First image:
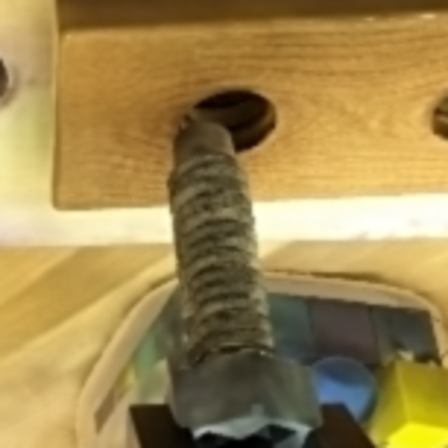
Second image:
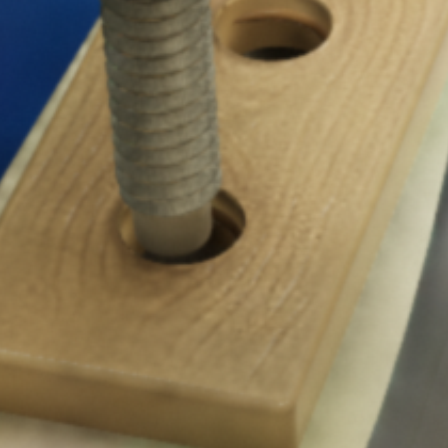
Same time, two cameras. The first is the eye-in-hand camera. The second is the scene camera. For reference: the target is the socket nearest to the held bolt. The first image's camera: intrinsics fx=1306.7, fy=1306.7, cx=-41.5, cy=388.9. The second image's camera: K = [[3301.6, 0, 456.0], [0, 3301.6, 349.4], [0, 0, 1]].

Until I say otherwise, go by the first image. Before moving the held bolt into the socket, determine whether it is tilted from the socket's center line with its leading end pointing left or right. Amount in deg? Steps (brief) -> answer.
Leading end at (201, 138)
30 mm back along its center line: (224, 312)
If it were straight, that would be at (227, 312)
The difference has a component of 3.0 px left
At about 7.62 px/mm, that's 3.0 / 7.62 = 0.4 mm
Its tail end leans asin(0.4 / 30) = 1° that way, so its leading end points right
So: 1° right
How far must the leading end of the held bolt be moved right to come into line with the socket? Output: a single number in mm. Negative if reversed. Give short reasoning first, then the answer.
Leading end at (201, 138), socket at (228, 124)
Gap along the axis ≈ 1.9 mm
Pushed straight in, it lands at (199, 128)
Its miss has a component of 29.1 px left
Scale that way ≈ 7.03 px/mm
Offset = 29.1 / 7.03 = 4.1 mm
So: +4.1
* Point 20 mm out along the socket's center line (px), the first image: (247, 236)
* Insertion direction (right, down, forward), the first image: [-0.03, -0.87, 0.49]
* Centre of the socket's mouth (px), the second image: (181, 222)
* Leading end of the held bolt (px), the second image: (173, 233)
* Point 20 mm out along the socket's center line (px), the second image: (171, 81)
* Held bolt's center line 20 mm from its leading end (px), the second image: (162, 93)
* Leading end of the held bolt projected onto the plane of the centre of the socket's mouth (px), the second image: (174, 247)
